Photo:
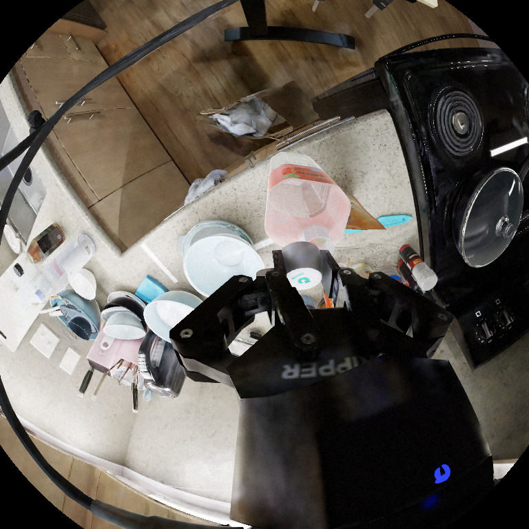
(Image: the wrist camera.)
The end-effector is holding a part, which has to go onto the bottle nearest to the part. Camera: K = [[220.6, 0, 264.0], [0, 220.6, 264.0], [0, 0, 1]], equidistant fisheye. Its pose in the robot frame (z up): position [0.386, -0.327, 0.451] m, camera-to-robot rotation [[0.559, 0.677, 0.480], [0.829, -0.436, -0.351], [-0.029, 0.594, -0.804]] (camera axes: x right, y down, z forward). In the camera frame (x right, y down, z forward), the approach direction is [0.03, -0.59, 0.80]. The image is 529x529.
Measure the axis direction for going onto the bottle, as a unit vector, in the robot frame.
[0.00, 0.00, -1.00]

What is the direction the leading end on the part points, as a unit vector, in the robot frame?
[-0.25, 0.12, -0.96]

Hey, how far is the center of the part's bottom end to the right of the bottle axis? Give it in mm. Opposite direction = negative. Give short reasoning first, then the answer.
Leading end at (299, 255), bottle at (318, 250)
Gap along the axis ≈ 5.3 mm
Pushed straight on, it lands at (298, 251)
Its miss has a component of 19.8 px to the left
Scale that way ≈ 1.23 px/mm
Offset = 19.8 / 1.23 = 16.1 mm
So: -16.1

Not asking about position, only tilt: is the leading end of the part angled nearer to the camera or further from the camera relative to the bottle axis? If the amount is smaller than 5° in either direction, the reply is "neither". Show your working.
Leading end at (299, 255)
20 mm back along its center line: (302, 276)
If it were straight, that would be at (302, 270)
The difference has a component of 5.8 px further from the camera
At about 1.07 px/mm, that's 5.8 / 1.07 = 5.4 mm
Its back end leans asin(5.4 / 20) = 16° that way, so its leading end points nearer to the camera
So: Nearer

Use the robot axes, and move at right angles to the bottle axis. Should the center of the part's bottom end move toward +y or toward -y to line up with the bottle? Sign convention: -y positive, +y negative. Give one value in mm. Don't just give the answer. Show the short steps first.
Move to the right ≈ 16.1 mm, along [0.27, 0.96, 0.00]
Move further from the camera ≈ 3.4 mm, along [0.96, -0.27, 0.00]
y: 16.1 × 0.96 + 3.4 × -0.27 = 14.5 mm
So: -14.5

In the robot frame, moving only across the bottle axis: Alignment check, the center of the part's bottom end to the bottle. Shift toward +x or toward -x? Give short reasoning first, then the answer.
Move to the right ≈ 16.1 mm, along [0.27, 0.96, 0.00]
Move further from the camera ≈ 3.4 mm, along [0.96, -0.27, 0.00]
x: 16.1 × 0.27 + 3.4 × 0.96 = 7.6 mm
So: +x
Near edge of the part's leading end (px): (294, 241)
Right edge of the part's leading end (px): (319, 251)
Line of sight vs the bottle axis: 35°
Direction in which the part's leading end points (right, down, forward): [-0.01, -0.79, 0.61]
